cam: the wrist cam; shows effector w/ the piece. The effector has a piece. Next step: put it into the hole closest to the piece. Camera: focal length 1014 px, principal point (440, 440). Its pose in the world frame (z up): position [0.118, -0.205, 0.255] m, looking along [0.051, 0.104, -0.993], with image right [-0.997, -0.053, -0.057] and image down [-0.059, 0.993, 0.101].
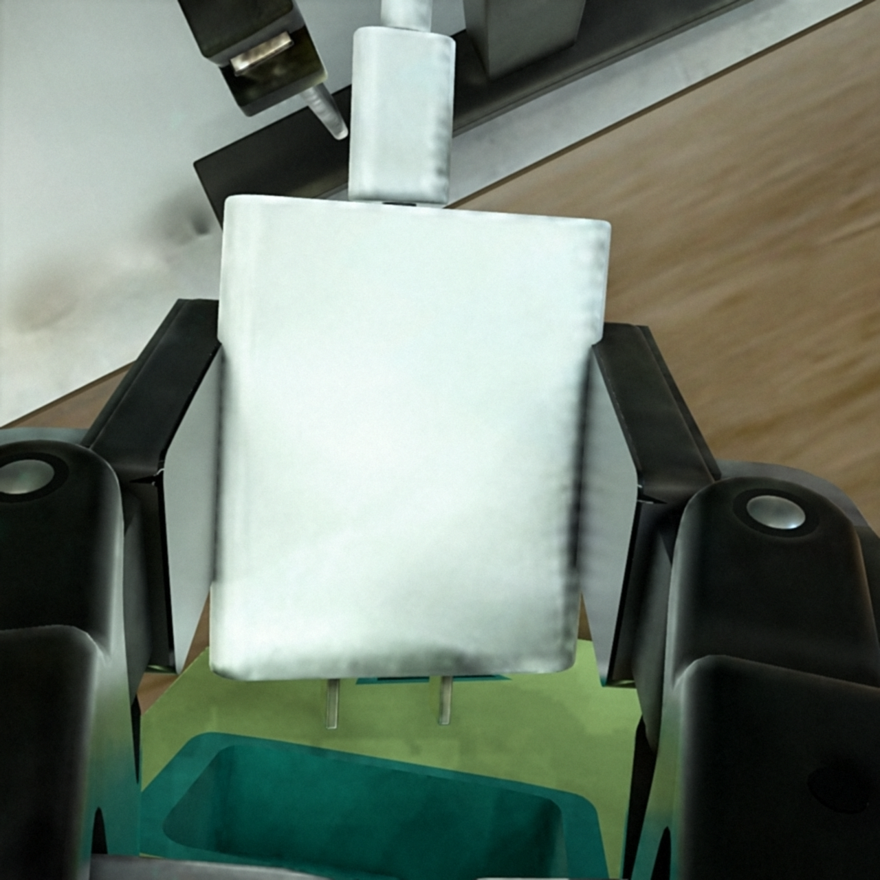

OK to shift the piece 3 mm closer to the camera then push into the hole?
Not yet. Tilt the piece's tail end 5° right, pivoting on its leading end. Turn it 17° clockwise, as seen from its tail end. Then make that move, and slide it straight in.

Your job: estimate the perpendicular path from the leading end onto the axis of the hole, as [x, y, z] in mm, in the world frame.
[-0.9, 0.1, 2.6]

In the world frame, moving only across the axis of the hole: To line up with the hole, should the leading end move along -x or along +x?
-x

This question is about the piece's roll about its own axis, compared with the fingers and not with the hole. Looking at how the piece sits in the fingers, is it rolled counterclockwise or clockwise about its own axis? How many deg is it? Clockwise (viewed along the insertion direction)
Counterclockwise, 12°

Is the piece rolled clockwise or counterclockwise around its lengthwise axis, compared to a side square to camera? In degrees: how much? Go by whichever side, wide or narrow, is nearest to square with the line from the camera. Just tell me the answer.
Counterclockwise, 11°

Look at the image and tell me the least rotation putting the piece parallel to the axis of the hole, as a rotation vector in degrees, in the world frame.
[2, 0, -5]

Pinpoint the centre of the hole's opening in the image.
(376, 817)

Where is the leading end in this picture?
(384, 718)

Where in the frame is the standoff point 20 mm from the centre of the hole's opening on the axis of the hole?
(402, 646)

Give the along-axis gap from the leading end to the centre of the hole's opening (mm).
11 mm

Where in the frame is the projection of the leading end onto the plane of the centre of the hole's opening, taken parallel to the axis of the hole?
(371, 805)
